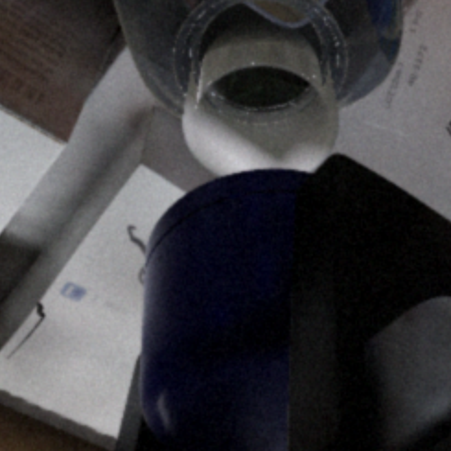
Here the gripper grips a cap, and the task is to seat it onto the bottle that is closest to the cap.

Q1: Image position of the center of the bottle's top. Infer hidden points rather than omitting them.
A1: [261, 125]

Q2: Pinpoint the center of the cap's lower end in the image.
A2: [263, 254]

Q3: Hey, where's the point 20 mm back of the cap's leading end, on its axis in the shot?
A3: [279, 395]

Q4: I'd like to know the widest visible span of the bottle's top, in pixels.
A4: 157 px

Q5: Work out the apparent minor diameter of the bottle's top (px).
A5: 131 px

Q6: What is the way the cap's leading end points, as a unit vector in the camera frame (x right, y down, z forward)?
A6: [-0.13, -0.56, 0.82]

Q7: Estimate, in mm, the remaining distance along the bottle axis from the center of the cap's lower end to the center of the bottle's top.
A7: 24.9 mm

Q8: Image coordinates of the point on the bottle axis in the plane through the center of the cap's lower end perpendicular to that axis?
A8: [262, 230]

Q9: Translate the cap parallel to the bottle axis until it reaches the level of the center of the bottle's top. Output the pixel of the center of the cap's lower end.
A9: [262, 146]

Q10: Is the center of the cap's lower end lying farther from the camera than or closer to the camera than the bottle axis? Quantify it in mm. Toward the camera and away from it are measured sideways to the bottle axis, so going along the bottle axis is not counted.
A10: Farther, 4.0 mm

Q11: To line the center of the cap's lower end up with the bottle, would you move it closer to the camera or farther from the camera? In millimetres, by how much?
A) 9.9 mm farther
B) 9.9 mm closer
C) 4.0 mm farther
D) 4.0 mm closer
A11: D

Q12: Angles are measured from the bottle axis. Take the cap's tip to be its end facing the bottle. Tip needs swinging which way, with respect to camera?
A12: Away from the camera.

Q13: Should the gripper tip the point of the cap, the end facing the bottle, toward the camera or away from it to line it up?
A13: Away from it

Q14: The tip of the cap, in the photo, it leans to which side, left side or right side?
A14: left

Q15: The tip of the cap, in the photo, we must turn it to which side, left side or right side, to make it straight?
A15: right
